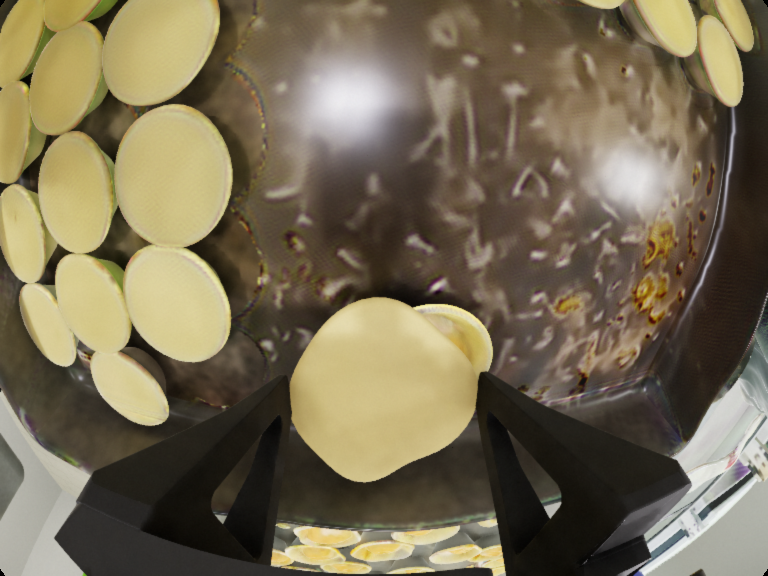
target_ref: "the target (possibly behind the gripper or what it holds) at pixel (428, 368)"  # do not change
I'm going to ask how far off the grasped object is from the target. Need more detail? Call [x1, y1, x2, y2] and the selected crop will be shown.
[250, 216, 610, 576]
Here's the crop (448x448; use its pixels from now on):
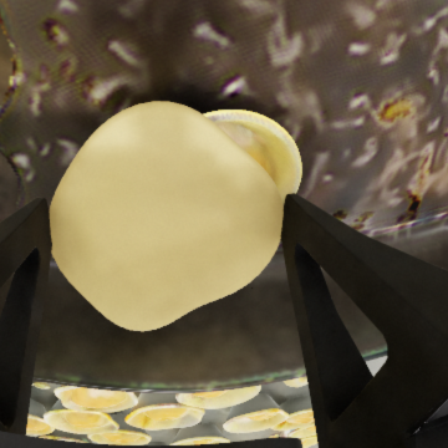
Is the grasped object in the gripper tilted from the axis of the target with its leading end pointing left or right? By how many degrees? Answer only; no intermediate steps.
1° right
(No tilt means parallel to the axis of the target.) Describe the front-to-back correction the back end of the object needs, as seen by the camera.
Leaning away from the camera
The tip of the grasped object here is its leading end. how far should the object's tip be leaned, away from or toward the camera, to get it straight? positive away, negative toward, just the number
-11°
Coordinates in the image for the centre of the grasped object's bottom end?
x=167, y=216
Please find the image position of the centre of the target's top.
x=221, y=189
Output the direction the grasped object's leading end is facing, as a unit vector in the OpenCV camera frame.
[-0.01, -0.24, 0.97]
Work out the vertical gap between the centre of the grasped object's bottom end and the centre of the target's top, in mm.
10.4
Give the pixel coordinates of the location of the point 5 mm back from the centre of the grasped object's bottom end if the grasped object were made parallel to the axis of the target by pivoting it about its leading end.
x=168, y=227
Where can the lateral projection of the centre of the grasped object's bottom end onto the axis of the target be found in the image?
x=227, y=211
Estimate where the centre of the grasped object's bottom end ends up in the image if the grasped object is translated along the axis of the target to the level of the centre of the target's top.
x=165, y=193
